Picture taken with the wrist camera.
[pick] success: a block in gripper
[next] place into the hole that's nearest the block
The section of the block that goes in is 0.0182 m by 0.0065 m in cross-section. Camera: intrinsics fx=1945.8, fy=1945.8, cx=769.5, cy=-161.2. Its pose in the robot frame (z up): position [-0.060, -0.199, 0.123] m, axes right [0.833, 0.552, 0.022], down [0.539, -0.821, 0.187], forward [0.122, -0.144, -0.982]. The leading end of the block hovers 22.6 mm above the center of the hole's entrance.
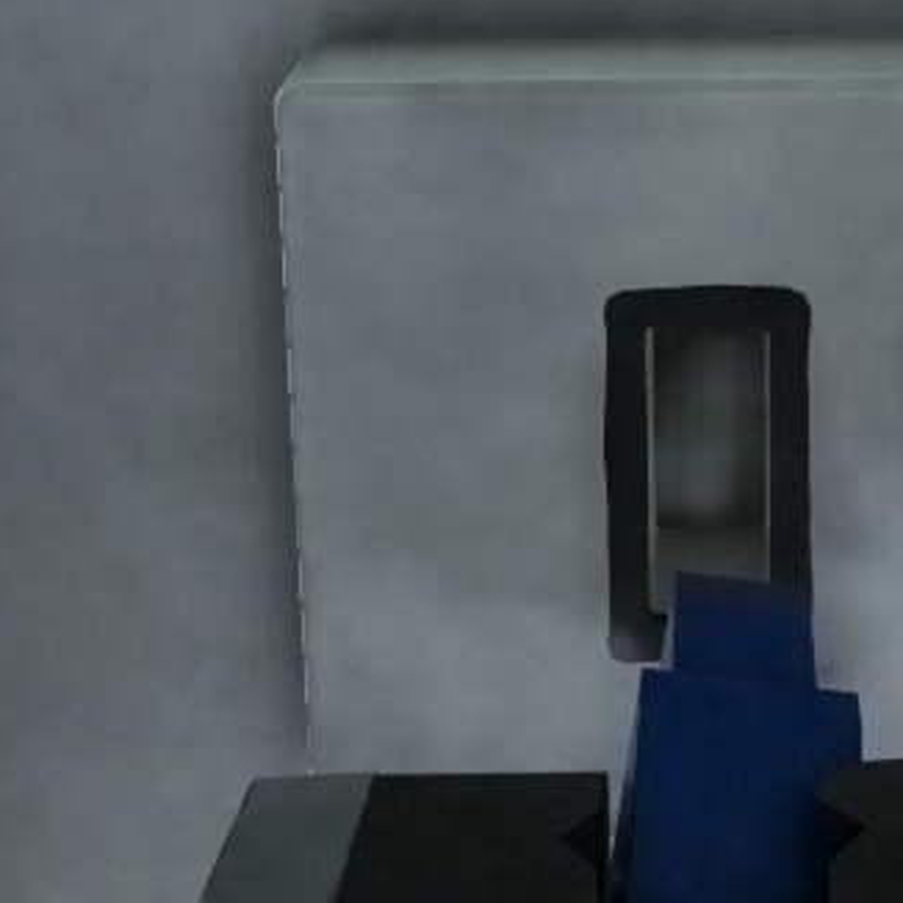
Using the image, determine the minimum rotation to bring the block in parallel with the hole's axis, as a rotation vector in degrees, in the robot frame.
[-1, -1, 0]
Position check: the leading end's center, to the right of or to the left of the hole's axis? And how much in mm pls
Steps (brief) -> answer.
Leading end at (714, 744), hole at (708, 476)
Gap along the axis ≈ 22.6 mm
Pushed straight in, it lands at (716, 504)
Its miss has a component of 8.6 px right
Scale that way ≈ 16.6 px/mm
Offset = 8.6 / 16.6 = 0.5 mm
Answer: 0.5 mm right
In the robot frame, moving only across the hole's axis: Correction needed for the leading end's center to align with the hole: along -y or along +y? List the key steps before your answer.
Move right ≈ -0.5 mm, along [0.84, 0.54, 0.00]
Move to the far side ≈ -1.8 mm, along [0.54, -0.84, 0.00]
y: -0.5 × 0.54 + -1.8 × -0.84 = 1.2 mm
Answer: +y
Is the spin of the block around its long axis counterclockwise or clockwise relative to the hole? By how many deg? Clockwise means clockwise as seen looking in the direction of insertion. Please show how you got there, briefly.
Across its leading end, its midline runs from (648, 737) to (779, 752)
Matched to the hole, that would run from (647, 746) to (780, 743)
So it's rolled about 9° clockwise
Answer: 9° clockwise
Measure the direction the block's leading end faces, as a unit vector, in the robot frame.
[-0.02, 0.02, -1.00]
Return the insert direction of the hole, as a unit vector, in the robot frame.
[0.00, 0.00, -1.00]
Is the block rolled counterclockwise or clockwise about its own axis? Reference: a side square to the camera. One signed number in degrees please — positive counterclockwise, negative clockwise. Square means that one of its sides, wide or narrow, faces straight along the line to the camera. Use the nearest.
-9
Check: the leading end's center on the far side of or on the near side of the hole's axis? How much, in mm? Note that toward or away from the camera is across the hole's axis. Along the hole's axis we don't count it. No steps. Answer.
1.8 mm to the far side
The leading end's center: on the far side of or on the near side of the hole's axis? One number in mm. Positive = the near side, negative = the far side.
-1.8
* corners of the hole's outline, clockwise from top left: (643, 325), (769, 323), (770, 621), (648, 623)
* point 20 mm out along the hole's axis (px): (704, 679)
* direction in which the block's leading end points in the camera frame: [-0.03, -0.21, 0.98]
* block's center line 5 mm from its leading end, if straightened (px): (713, 814)
